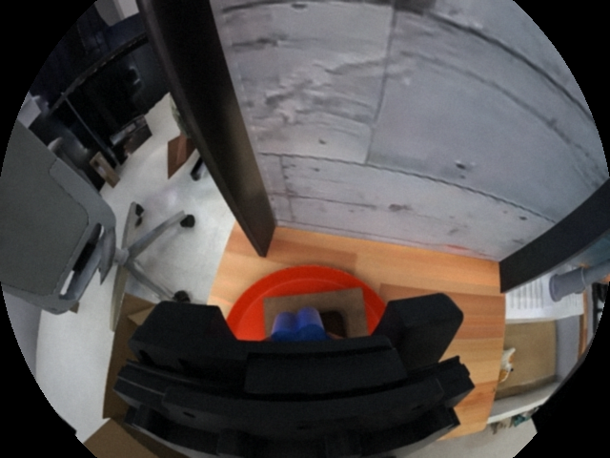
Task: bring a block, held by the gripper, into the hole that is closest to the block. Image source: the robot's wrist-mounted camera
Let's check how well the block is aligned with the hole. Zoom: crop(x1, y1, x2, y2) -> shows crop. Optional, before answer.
crop(230, 260, 370, 400)
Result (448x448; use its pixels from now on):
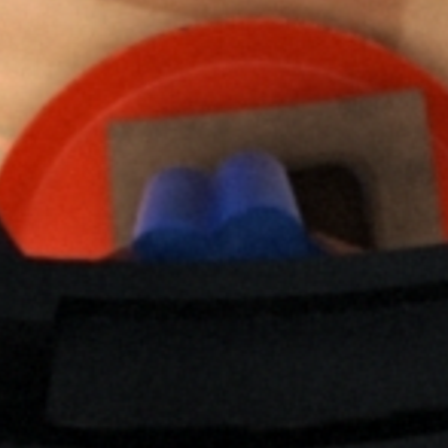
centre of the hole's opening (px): (308, 227)
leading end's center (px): (223, 223)
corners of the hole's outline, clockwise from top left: (236, 170), (365, 155), (381, 282), (248, 297)
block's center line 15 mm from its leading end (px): (224, 247)
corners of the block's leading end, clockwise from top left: (136, 172), (279, 143), (307, 268), (171, 295)
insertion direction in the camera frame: [0.07, 0.44, 0.90]
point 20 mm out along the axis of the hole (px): (309, 229)
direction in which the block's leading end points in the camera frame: [-0.04, 0.08, 1.00]
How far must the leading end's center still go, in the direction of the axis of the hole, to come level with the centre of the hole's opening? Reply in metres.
Unclear from nearly end-on: about 0.0120 to 0.0330 m. A side view would settle it.
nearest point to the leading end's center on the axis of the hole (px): (309, 229)
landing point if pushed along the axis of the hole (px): (230, 222)
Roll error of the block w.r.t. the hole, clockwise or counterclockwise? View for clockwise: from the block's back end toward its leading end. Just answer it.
counterclockwise
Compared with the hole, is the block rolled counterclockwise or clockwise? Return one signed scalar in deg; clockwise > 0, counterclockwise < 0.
-7
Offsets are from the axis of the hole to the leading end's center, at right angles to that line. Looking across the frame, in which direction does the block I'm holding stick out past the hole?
To the left.
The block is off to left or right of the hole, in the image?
Left
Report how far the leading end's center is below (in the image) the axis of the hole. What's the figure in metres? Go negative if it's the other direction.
-0.0017
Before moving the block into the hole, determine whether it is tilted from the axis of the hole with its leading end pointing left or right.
left
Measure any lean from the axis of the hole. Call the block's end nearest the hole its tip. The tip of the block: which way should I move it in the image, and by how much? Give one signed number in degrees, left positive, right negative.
-6°
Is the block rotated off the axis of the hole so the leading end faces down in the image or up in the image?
up
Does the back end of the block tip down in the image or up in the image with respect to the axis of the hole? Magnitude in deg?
down, 22 degrees
